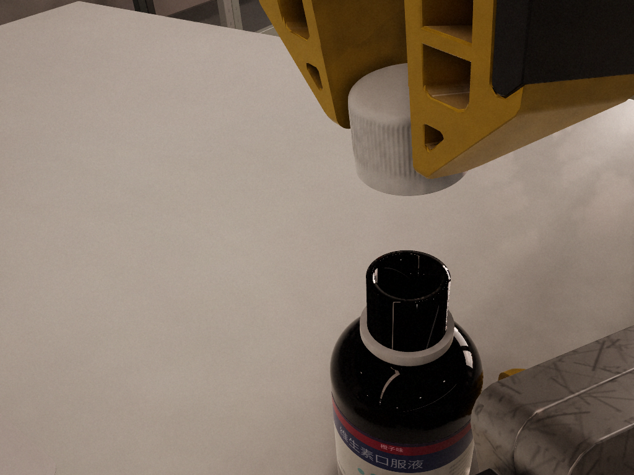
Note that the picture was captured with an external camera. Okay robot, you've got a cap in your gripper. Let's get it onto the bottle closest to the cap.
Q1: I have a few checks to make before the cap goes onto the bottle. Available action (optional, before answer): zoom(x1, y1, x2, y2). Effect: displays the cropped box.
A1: zoom(294, 50, 634, 390)
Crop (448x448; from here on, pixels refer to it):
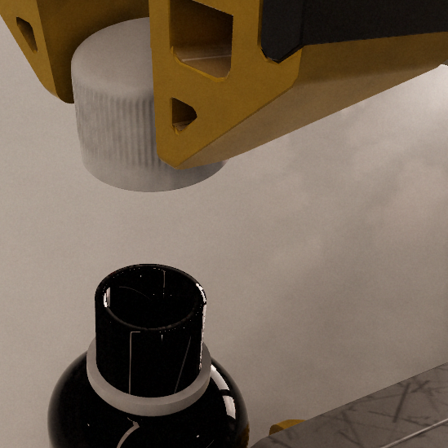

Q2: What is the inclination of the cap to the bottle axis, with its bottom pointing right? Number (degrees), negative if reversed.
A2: 3.7

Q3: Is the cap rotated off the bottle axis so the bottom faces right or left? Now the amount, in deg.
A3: right, 3.7 degrees

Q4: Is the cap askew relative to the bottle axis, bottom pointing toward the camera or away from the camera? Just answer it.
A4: away

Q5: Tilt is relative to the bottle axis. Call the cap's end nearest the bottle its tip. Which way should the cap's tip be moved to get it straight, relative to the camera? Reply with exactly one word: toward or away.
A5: toward

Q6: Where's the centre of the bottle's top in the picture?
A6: (150, 297)

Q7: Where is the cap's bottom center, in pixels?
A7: (155, 147)

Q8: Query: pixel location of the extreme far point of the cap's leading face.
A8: (156, 108)

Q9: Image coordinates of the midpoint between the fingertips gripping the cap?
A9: (135, 128)

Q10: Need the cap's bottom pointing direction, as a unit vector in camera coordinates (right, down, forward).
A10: [0.14, 0.76, 0.64]

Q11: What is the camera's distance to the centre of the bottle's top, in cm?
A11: 16.6 cm

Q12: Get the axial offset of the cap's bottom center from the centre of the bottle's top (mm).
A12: 36.3 mm

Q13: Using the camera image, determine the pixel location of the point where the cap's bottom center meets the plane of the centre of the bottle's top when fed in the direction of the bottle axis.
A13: (150, 298)

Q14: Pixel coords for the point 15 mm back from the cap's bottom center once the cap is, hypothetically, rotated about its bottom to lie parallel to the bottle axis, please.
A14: (157, 70)
